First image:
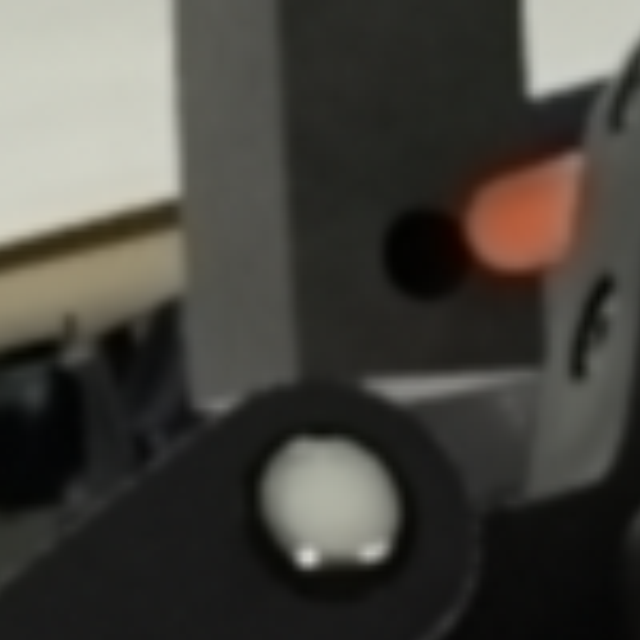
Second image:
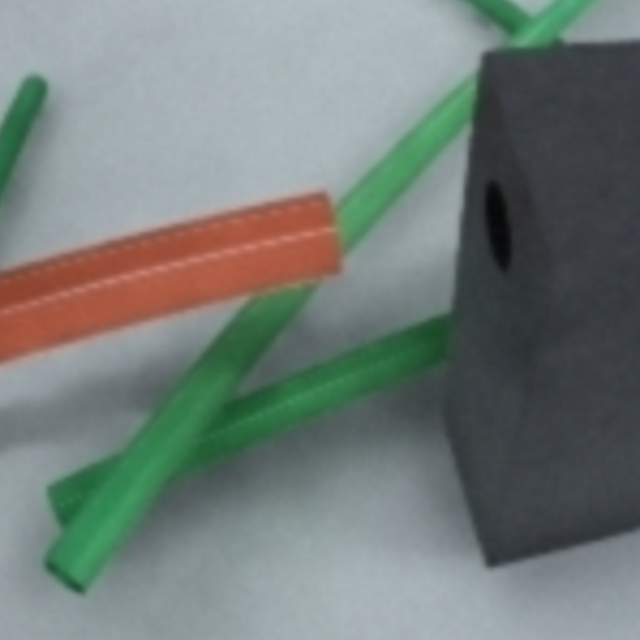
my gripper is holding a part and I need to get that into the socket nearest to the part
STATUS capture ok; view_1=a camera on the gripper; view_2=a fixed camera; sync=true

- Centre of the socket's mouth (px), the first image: [427, 254]
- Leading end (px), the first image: [511, 224]
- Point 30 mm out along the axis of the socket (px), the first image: [543, 212]
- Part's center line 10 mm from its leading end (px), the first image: [544, 214]
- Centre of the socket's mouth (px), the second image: [497, 225]
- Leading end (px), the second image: [331, 232]
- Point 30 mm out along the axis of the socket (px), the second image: [156, 290]
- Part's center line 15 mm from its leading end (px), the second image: [165, 272]
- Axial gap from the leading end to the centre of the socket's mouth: 14 mm
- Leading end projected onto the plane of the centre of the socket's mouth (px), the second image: [488, 207]
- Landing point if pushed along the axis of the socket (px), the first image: [458, 243]
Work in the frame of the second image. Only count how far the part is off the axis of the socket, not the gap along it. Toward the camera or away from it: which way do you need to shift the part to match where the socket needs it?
Toward
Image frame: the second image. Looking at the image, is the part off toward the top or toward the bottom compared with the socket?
It's off toward the top of the image.
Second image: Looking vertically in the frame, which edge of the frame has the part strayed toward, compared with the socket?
The top edge
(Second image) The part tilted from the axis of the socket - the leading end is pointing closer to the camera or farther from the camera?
Farther
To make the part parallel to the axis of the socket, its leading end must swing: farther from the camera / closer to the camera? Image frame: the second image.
Closer
